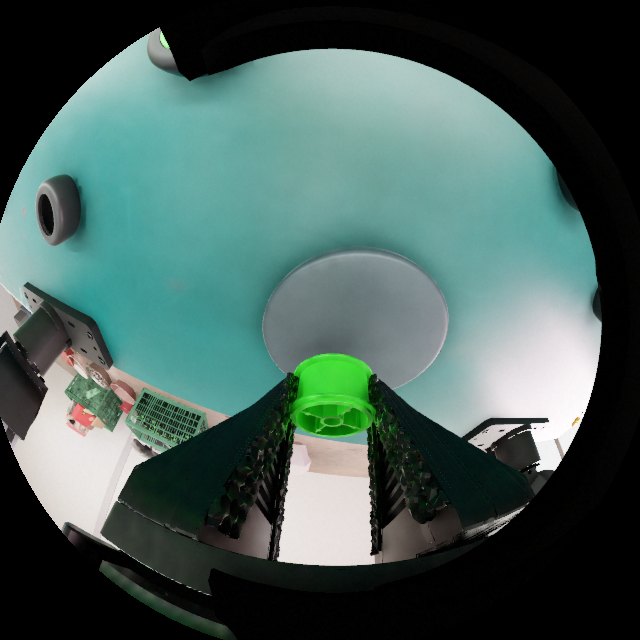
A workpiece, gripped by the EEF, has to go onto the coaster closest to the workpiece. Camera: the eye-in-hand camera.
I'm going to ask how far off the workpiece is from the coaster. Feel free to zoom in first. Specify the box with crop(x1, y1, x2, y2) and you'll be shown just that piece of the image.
crop(130, 160, 450, 480)
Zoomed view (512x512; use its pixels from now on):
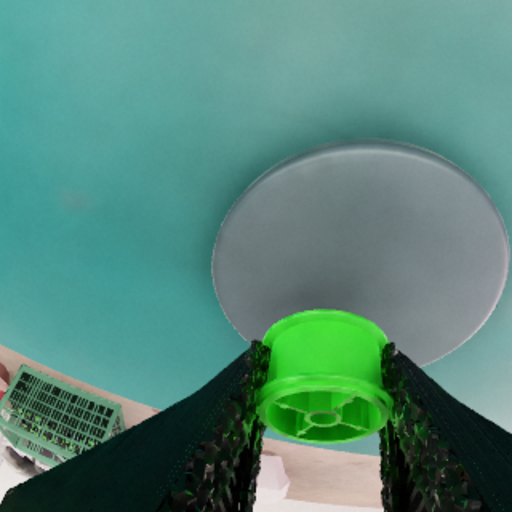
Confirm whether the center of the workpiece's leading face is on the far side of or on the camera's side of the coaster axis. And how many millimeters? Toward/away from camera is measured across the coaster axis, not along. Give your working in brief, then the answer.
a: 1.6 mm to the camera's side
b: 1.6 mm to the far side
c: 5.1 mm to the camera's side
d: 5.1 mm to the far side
Leading end at (325, 348), coaster at (364, 298)
Gap along the axis ≈ 24.4 mm
Pushed straight on, it lands at (327, 288)
Its miss has a component of 11.4 px towards the camera
Scale that way ≈ 2.25 px/mm
Offset = 11.4 / 2.25 = 5.1 mm
Answer: c
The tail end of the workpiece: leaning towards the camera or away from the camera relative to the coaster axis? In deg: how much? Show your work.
If it were straight, the workpiece would be seen about 51° from end-on
It's seen about 53° from end-on
Its tail end leans 53 - 51 = 2° away from the camera, so its leading end points towards the camera
Answer: away, 2°
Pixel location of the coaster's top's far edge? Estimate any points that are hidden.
(363, 368)
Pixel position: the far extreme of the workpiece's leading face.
(329, 381)
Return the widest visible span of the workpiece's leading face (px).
125 px
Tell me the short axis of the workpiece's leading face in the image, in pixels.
76 px
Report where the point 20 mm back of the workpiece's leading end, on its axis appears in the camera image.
(323, 413)
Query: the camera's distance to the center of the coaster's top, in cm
12.2 cm
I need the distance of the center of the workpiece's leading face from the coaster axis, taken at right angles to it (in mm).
13.0 mm
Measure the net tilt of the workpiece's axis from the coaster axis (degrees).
1°
